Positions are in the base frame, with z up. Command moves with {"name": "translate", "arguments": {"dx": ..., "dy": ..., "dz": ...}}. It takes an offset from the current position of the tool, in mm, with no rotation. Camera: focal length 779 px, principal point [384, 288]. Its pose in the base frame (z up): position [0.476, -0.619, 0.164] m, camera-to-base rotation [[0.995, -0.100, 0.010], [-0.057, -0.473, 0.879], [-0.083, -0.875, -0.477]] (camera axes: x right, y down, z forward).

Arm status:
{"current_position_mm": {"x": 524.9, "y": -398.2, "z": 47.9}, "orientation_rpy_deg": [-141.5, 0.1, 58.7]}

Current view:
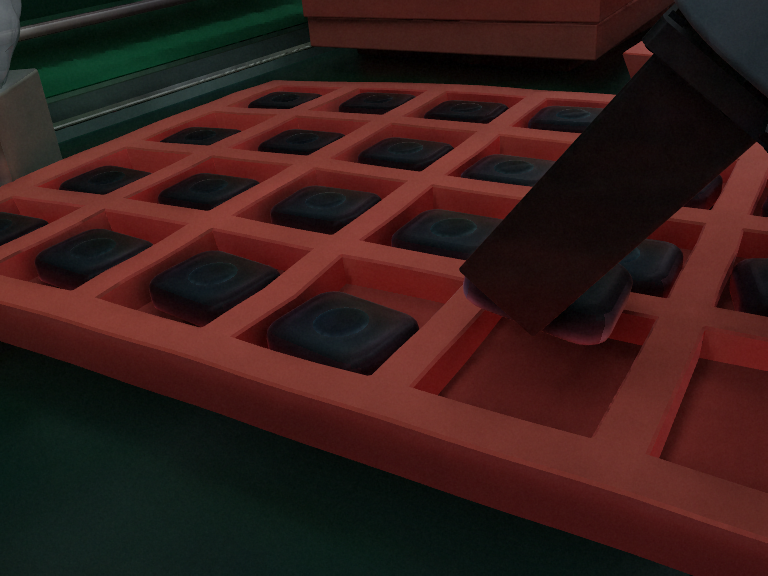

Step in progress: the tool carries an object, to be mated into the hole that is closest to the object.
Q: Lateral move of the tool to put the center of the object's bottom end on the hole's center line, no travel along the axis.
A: {"name": "translate", "arguments": {"dx": -4.5, "dy": -15.3, "dz": 0.0}}
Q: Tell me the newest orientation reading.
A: [-141.5, 0.1, 58.7]
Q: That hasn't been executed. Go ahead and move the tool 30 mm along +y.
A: {"name": "translate", "arguments": {"dx": 0.0, "dy": 30.0, "dz": 0.0}}
